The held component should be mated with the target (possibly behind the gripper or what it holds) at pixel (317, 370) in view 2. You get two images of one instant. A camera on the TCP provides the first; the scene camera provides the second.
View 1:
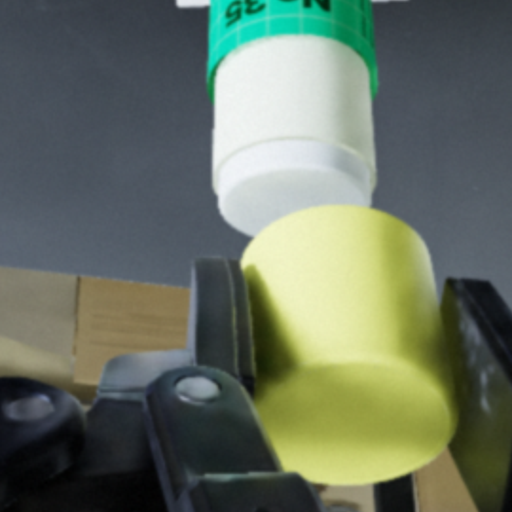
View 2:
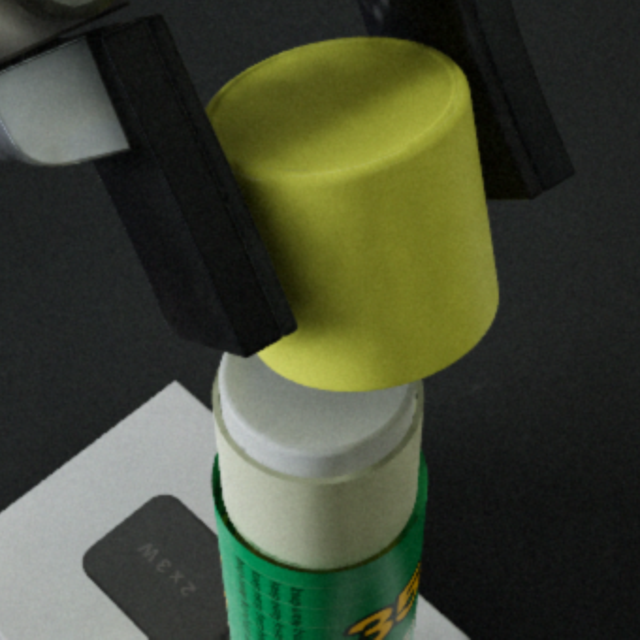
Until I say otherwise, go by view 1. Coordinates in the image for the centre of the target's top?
(294,208)
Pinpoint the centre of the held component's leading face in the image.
(334,273)
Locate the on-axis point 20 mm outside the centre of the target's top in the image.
(296,321)
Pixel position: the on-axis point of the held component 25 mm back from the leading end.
(347,403)
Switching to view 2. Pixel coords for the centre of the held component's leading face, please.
(372,306)
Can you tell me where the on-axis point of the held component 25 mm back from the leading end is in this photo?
(336,131)
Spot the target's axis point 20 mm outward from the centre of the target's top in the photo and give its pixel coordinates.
(315,265)
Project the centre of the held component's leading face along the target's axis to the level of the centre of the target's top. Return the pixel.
(370,357)
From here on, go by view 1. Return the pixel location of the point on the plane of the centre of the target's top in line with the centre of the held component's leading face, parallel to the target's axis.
(332,218)
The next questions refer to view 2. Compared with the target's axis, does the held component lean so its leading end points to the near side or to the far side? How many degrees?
near side, 12 deg
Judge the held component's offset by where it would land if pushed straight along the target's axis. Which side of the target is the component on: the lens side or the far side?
the far side
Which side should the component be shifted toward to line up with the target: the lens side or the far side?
the lens side
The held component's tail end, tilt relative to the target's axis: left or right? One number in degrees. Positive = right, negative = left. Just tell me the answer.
-10
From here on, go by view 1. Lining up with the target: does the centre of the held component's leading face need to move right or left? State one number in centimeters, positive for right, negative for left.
-0.61
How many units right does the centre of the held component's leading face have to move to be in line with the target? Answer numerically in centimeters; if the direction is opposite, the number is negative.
-0.61
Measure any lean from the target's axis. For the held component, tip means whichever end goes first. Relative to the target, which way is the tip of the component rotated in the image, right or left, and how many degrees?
Left, 2 degrees
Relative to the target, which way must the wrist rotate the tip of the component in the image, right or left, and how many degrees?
Right, 2 degrees
